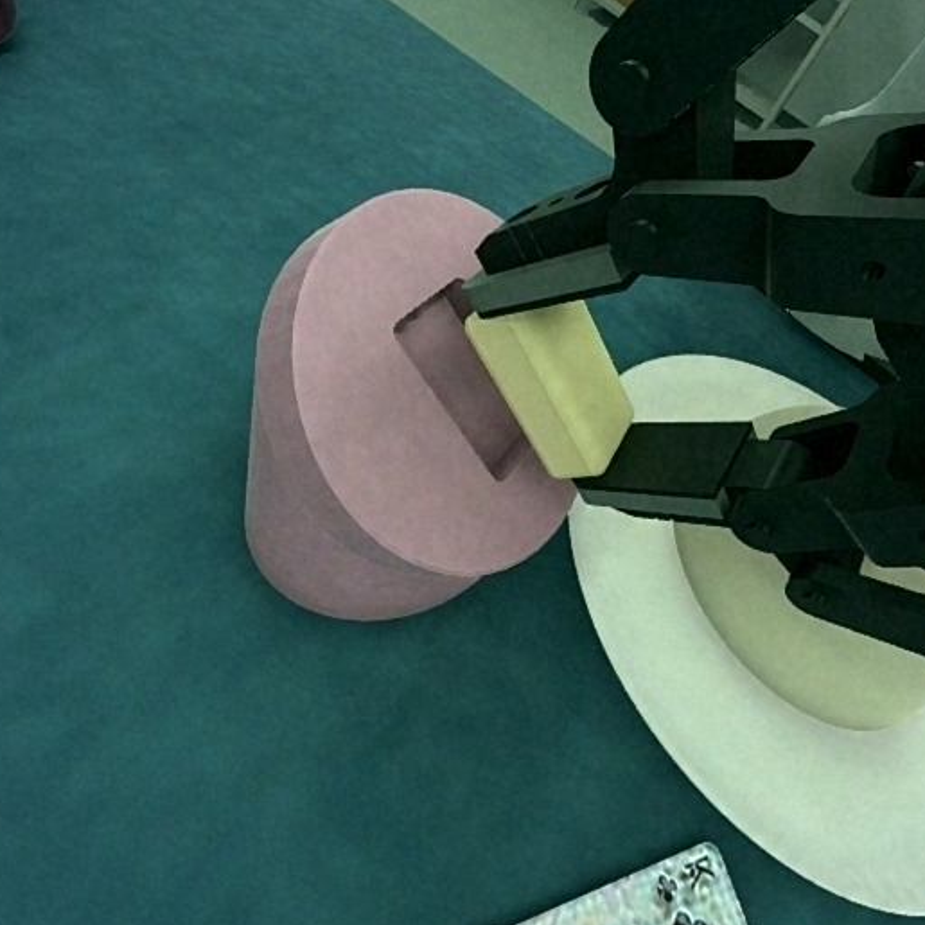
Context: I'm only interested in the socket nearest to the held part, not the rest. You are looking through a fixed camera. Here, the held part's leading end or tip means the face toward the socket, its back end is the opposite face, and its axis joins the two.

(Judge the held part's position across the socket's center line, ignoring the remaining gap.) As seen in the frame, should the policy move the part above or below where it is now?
Above
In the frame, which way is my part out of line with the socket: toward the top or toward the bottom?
bottom
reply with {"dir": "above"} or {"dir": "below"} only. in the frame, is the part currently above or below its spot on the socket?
{"dir": "below"}
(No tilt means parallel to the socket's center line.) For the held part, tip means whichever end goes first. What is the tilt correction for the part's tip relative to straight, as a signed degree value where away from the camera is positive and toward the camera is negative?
+4°
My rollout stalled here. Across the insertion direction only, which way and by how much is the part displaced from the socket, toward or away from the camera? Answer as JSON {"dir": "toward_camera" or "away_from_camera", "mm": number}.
{"dir": "away_from_camera", "mm": 1.1}
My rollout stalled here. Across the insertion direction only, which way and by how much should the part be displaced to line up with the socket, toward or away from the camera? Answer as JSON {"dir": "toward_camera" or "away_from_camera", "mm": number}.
{"dir": "toward_camera", "mm": 1.1}
